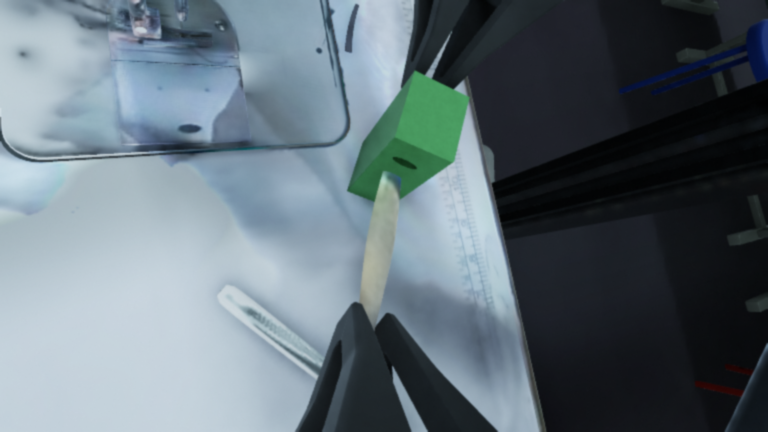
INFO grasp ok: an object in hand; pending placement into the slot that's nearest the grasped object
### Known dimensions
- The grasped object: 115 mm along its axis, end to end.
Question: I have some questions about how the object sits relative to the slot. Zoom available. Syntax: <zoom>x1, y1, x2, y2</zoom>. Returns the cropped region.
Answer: <zoom>320, 120, 490, 290</zoom>
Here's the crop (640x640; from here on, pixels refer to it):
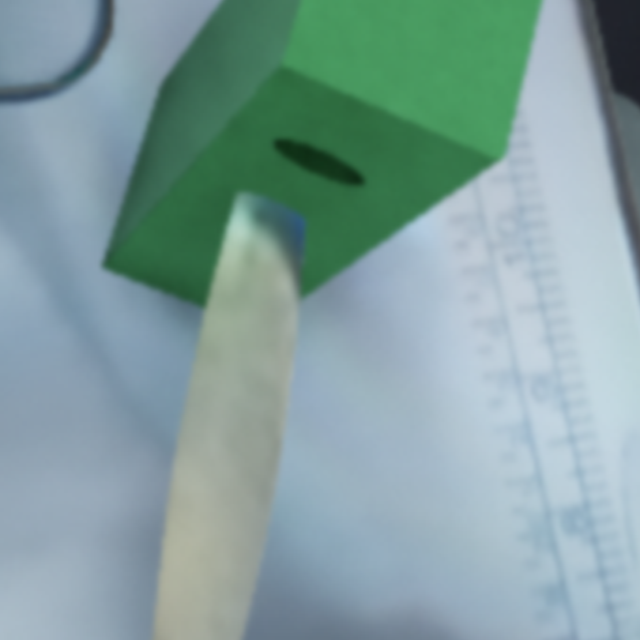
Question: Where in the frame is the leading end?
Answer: (271, 210)
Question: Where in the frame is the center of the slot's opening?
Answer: (319, 162)
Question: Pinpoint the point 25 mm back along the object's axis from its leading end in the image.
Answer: (240, 383)
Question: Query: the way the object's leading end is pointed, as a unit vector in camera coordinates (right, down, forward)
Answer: [0.15, -0.85, 0.50]
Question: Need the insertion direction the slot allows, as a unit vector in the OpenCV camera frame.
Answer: [0.26, -0.91, 0.31]
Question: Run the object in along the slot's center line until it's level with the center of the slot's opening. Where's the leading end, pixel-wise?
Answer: (292, 139)
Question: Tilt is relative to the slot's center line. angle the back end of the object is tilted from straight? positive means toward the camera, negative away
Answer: +12°
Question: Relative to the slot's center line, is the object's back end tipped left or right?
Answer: Right
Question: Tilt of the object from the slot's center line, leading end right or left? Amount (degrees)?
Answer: 5 degrees left
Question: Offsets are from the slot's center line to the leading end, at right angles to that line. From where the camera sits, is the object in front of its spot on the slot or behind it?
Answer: in front
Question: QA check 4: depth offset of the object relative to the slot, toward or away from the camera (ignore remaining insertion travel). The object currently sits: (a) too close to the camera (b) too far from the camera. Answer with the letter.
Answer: a
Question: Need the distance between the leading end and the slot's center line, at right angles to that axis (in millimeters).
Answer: 5.8
